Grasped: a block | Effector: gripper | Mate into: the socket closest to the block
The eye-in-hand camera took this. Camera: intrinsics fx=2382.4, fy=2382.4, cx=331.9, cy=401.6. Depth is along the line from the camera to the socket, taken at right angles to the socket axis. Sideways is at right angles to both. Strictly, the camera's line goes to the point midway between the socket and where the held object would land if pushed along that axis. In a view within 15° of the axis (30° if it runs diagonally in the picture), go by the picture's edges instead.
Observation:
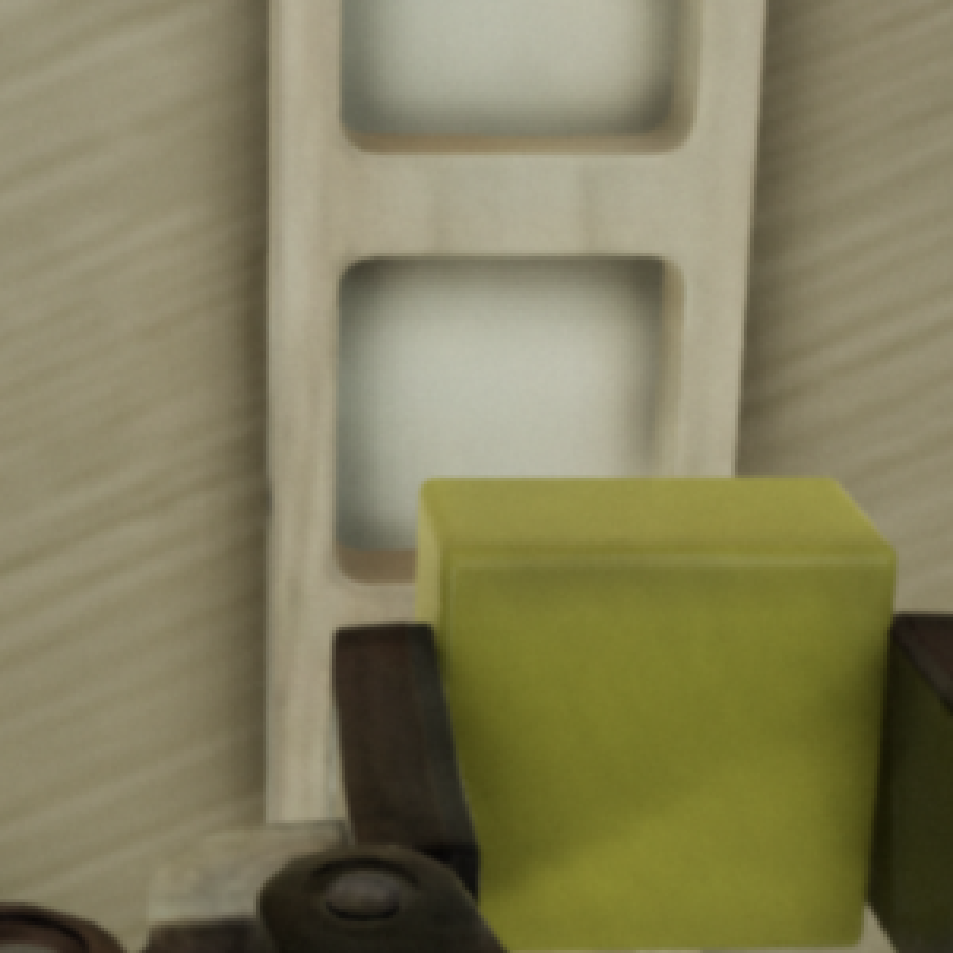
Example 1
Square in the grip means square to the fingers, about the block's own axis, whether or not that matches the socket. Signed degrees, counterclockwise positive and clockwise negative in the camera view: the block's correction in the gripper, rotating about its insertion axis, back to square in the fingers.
2°
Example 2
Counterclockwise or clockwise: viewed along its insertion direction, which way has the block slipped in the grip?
It has slipped clockwise in the grip.
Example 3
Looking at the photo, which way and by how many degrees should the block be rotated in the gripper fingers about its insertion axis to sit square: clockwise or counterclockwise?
counterclockwise, 2°
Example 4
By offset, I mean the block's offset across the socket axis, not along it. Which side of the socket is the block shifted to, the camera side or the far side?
The camera side, 10.9 mm.
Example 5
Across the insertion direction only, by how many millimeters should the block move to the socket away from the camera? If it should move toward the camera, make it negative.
+10.9 mm
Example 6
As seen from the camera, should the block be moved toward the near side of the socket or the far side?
far
